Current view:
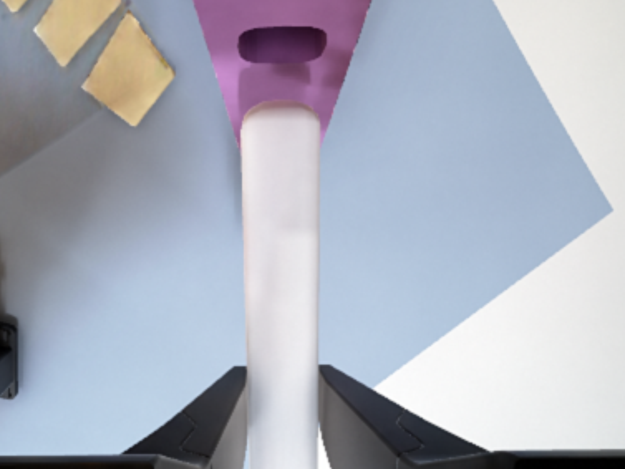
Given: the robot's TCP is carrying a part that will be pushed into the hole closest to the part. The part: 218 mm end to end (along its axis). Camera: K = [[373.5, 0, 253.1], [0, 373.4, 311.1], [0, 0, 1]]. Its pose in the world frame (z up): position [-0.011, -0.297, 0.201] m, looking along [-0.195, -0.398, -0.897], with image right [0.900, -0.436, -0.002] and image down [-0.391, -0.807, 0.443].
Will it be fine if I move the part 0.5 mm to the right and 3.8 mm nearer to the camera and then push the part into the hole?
Not yet. Tilt the part's back end 3.2 degrees nearer to the camera, pivoting on its leading end. Then make that move, and push it straight in.
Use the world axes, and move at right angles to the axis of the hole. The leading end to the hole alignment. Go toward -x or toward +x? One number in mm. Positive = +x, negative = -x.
0.8
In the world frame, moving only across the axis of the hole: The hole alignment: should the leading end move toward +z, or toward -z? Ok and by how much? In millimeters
+z, 3.6 mm
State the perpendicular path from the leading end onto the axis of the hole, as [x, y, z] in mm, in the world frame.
[0.8, 1.1, 3.6]
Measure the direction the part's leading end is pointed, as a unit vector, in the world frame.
[0.40, 0.87, -0.30]
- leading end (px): (280, 102)
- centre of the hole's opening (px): (281, 46)
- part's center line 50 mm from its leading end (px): (281, 299)
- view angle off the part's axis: 69.9 degrees
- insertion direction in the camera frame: [-0.01, -0.99, -0.10]
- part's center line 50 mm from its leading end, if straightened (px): (281, 300)
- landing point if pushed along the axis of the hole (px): (279, 55)
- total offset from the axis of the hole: 3.9 mm
